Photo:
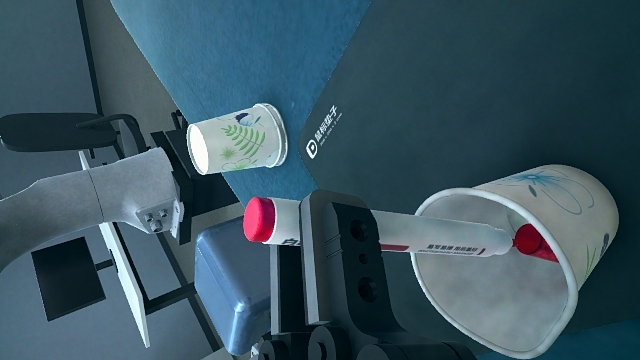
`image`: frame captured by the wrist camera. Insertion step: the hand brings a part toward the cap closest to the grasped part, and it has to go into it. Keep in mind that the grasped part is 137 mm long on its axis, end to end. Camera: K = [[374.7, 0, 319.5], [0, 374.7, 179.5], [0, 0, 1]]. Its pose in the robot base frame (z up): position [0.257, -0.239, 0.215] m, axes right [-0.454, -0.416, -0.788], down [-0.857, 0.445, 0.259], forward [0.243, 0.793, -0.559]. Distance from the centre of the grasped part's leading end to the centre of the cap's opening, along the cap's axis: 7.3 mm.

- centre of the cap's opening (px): (527, 238)
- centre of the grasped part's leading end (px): (515, 243)
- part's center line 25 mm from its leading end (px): (483, 240)
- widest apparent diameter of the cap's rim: 28 px
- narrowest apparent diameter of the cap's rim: 24 px
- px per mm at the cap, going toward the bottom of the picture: 2.0
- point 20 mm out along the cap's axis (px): (497, 230)
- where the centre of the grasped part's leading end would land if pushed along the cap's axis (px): (525, 245)
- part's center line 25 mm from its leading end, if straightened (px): (475, 232)

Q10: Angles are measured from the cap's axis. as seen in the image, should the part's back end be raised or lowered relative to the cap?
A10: it should be raised.

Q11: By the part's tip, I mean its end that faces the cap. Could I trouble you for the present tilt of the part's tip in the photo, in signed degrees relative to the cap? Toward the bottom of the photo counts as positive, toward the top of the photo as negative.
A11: -5°

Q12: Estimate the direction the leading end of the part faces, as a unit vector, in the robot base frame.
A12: [-0.38, 0.13, -0.92]

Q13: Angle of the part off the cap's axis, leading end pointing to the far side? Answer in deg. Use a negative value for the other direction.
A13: 12

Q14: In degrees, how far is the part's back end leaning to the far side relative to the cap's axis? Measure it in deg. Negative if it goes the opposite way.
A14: -12

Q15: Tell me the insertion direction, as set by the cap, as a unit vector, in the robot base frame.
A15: [-0.54, 0.00, -0.84]

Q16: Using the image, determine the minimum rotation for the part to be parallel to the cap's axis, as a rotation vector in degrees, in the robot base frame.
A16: [-6, 11, 4]
